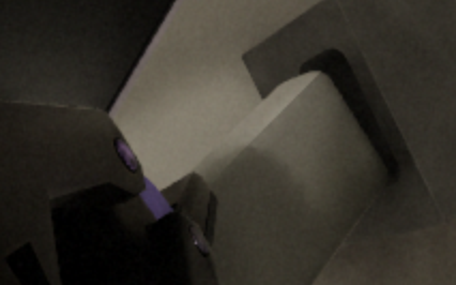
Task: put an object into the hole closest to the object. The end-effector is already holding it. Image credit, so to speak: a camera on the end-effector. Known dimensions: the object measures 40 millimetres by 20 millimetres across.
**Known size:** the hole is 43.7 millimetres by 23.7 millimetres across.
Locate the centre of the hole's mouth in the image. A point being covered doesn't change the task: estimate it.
(347, 122)

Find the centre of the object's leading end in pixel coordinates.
(339, 127)

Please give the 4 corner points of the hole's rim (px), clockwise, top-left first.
(294, 68), (338, 42), (406, 181), (356, 195)

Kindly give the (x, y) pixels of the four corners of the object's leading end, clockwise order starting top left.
(285, 81), (326, 65), (393, 172), (350, 182)

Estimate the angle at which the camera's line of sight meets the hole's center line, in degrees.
50.2°

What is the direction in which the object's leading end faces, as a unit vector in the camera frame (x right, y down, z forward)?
[0.50, -0.55, 0.67]

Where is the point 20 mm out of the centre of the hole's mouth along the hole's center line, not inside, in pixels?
(299, 148)

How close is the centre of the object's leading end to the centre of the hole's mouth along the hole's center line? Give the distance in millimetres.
5 mm

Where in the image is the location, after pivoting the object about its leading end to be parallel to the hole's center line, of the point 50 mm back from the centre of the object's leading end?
(201, 199)

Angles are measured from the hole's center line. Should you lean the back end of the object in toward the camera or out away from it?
away

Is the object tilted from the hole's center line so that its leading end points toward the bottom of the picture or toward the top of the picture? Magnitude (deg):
Up, 15.2°

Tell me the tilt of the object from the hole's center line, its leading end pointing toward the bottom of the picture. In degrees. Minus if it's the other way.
-15.2

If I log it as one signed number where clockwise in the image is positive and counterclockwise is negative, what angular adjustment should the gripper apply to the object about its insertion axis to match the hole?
-6.4°

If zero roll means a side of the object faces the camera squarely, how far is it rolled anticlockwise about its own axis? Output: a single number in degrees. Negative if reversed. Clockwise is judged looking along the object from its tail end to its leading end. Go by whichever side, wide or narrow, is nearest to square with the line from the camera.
-23.2

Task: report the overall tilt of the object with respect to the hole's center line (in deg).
16.4°
